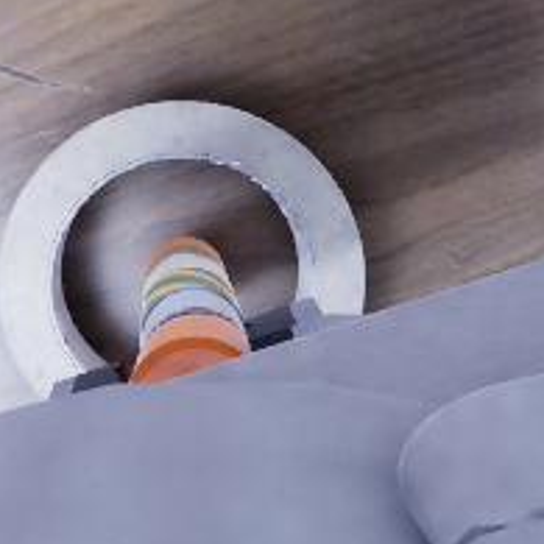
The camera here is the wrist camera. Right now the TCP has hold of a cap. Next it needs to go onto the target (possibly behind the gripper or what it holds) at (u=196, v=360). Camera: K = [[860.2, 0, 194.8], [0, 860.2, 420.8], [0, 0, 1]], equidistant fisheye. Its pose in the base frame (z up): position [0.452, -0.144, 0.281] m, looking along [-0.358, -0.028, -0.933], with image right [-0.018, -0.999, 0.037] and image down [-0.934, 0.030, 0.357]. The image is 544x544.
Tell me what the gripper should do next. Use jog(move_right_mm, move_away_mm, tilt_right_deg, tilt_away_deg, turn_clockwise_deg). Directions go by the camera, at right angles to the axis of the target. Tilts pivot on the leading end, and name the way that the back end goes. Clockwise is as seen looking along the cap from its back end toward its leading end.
jog(0.0, -0.1, 3, 4, 0)
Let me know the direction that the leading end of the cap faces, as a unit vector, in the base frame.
[-0.07, -0.06, -1.00]
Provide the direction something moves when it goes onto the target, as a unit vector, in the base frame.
[0.00, 0.00, -1.00]
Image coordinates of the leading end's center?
(198, 375)
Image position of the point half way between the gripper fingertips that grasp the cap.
(195, 371)
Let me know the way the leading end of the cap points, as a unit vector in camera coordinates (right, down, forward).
[0.03, -0.30, 0.95]
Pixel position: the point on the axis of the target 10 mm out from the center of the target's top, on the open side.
(198, 374)
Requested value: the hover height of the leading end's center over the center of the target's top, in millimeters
10.4
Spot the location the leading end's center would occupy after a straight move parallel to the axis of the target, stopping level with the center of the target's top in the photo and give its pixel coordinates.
(196, 361)
